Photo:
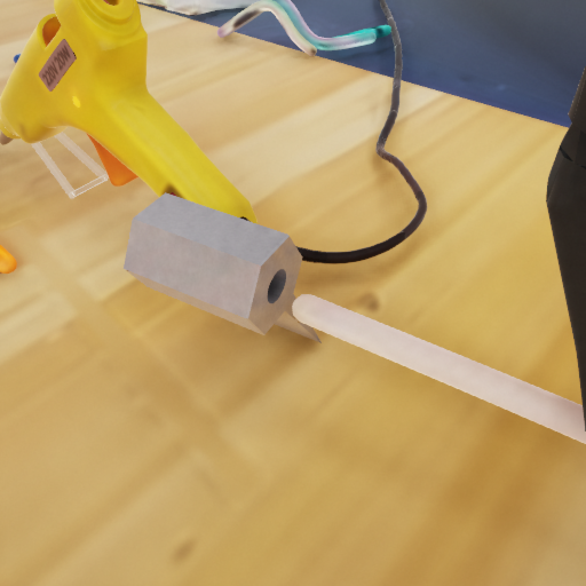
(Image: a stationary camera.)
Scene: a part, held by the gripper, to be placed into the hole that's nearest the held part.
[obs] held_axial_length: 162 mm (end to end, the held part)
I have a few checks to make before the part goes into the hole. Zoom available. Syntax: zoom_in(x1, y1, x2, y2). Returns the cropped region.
zoom_in(250, 250, 390, 390)
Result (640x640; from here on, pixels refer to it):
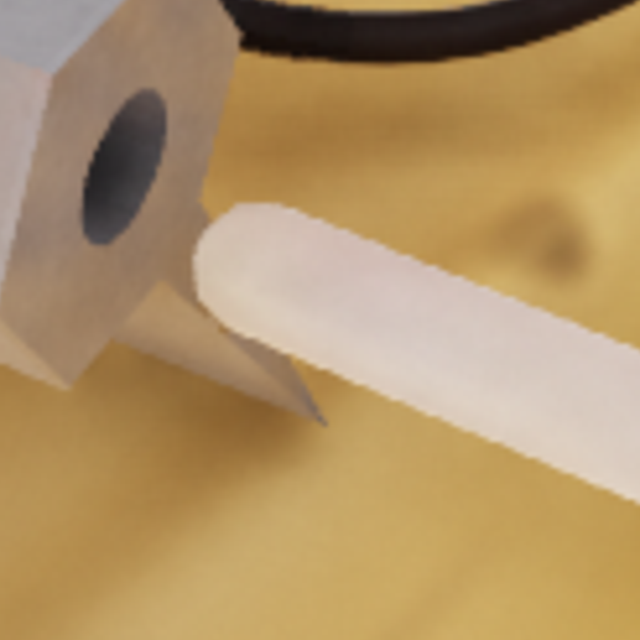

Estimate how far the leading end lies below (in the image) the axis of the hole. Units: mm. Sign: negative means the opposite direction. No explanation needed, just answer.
2.5

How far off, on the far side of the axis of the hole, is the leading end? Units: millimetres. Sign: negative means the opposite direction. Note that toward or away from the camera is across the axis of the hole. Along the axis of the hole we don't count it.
6.2

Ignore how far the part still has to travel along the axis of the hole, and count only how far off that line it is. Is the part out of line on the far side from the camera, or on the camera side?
On the far side from the camera, 6.2 mm.

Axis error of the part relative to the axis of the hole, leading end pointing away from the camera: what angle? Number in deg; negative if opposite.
-1.8

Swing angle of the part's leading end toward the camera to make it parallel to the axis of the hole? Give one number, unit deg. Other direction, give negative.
-1.8

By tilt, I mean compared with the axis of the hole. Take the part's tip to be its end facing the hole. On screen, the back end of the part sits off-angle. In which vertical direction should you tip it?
Up

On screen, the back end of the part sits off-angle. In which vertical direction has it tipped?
Down
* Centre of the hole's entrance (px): (124, 168)
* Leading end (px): (205, 245)
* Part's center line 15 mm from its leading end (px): (434, 343)
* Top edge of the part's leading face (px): (227, 194)
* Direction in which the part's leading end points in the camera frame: [-0.86, -0.36, 0.35]
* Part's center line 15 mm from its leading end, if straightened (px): (436, 334)
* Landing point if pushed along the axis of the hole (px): (148, 223)
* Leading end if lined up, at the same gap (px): (183, 190)
